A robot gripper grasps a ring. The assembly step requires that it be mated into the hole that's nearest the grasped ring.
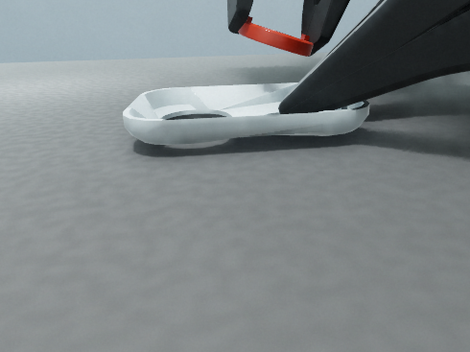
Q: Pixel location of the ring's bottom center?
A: [272, 44]
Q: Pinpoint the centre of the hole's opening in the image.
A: [245, 99]
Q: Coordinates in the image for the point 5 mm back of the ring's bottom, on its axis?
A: [277, 27]
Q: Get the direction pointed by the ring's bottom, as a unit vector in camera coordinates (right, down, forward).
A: [-0.30, 0.92, 0.27]
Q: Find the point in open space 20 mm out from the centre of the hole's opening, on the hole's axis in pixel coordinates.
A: [242, 12]
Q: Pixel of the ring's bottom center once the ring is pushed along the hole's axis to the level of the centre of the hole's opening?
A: [272, 81]
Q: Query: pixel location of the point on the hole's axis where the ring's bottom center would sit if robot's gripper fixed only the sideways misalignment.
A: [244, 51]
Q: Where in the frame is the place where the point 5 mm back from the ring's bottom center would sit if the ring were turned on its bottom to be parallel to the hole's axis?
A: [272, 27]
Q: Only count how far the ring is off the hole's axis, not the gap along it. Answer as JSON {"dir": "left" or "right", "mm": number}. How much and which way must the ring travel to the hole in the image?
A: {"dir": "left", "mm": 7.5}
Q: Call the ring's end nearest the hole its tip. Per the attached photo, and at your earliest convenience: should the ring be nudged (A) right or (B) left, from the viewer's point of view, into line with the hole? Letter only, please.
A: B
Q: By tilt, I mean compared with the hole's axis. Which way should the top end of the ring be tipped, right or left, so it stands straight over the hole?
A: It should be tipped left.
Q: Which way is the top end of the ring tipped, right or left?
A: It's tipped right.
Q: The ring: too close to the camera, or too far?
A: Too far
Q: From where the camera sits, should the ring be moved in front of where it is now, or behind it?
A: in front
